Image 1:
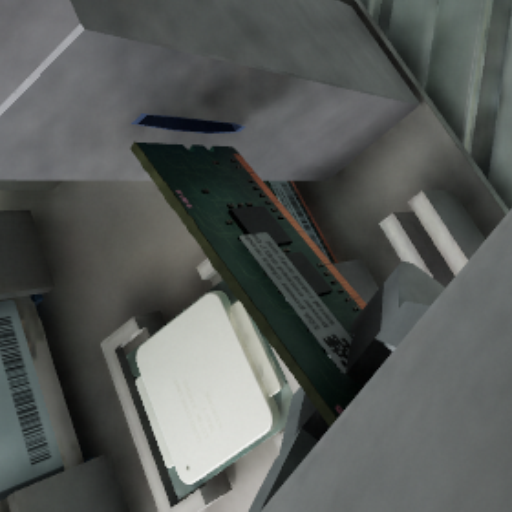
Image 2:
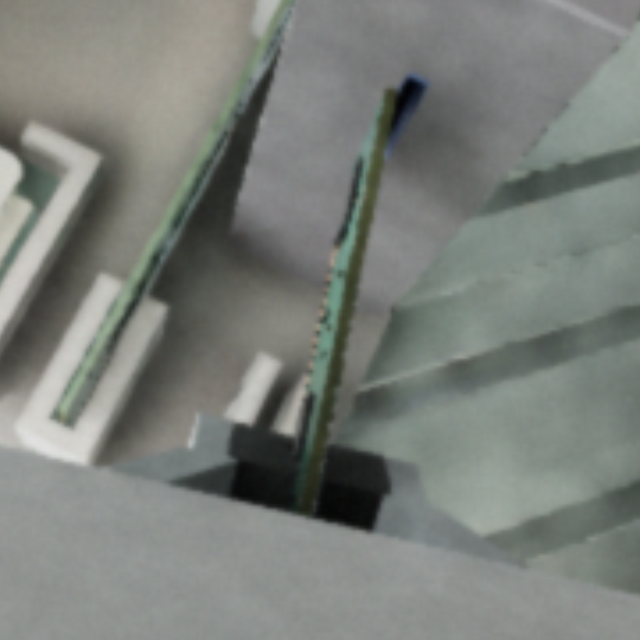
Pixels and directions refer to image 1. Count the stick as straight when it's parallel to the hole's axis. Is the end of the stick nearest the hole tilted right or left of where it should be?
left
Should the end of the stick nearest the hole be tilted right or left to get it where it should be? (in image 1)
right
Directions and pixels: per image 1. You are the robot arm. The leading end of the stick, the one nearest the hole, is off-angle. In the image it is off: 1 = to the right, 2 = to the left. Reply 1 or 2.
2
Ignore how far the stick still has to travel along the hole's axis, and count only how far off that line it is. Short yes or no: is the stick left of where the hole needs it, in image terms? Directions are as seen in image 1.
Yes
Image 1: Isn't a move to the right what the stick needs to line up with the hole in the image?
Yes
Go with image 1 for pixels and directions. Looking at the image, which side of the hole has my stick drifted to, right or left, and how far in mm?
Left, 3.3 mm
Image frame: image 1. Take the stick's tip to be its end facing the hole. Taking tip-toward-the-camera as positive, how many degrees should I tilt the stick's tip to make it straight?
8 degrees
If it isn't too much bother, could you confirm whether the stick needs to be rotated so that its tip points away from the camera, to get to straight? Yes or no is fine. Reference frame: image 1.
No
